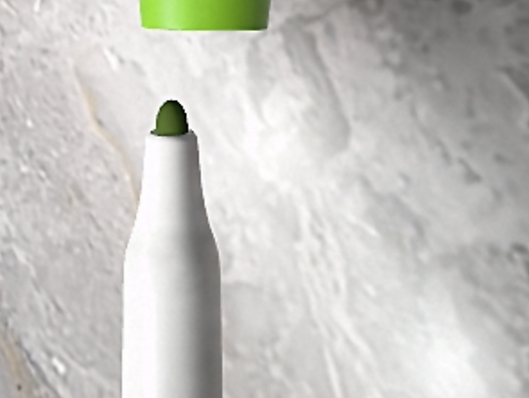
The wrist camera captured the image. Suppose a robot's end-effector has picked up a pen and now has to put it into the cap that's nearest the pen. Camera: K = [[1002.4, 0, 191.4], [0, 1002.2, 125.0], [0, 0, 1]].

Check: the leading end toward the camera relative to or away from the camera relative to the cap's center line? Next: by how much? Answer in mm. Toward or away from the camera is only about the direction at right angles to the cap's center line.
Hard to tell from this view: probably between 21.0 mm toward and 3.0 mm toward. A closer look or another angle would help.
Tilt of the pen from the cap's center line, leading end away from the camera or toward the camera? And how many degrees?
toward, 5°
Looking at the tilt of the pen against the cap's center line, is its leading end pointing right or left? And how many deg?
left, 1°
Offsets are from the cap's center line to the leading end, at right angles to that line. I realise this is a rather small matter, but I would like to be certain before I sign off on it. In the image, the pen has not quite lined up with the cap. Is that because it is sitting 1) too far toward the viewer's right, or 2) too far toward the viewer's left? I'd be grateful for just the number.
2
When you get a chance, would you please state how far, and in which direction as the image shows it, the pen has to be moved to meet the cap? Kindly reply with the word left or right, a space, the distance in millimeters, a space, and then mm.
right 2.6 mm
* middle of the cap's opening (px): [204, 28]
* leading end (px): [171, 99]
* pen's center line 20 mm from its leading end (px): [172, 335]
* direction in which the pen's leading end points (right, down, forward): [0.00, -0.98, -0.22]
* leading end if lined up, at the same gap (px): [203, 90]
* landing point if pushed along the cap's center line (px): [172, 31]
